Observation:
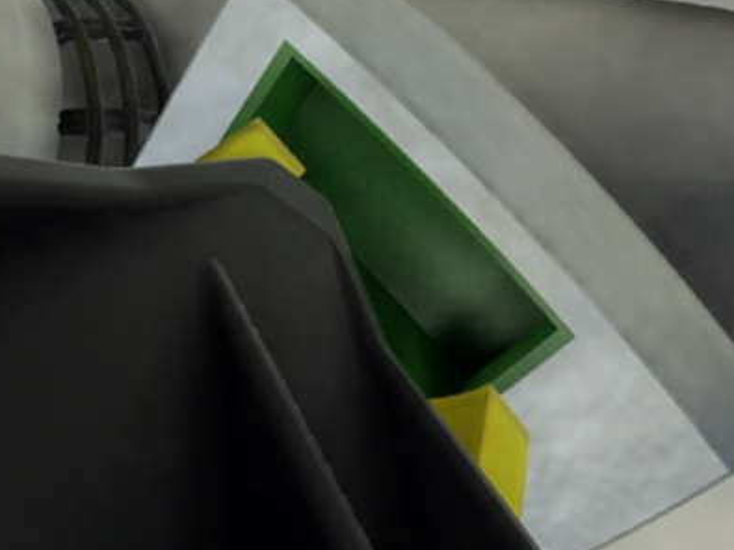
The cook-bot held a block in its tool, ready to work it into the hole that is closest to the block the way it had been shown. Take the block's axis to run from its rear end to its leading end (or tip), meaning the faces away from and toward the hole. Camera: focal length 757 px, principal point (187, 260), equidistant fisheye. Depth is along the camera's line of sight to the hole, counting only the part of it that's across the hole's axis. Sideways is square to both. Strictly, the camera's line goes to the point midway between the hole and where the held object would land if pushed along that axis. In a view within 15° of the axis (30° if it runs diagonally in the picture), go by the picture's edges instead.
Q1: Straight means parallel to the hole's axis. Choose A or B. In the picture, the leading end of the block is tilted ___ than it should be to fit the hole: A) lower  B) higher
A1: B
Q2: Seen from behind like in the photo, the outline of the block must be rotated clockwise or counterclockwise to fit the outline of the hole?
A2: counterclockwise
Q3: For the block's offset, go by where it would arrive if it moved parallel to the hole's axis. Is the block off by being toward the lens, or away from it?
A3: Toward the lens, 1.2 mm.
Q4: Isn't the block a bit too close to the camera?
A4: Yes
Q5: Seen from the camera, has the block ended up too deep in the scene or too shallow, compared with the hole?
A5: Too shallow
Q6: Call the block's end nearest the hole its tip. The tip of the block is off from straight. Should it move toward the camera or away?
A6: toward
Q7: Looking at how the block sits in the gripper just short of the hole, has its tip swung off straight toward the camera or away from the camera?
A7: Its tip has swung 10.8° away from the camera.
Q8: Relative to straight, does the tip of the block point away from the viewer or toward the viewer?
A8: away
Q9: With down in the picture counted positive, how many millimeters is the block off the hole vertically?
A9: 7.3 mm
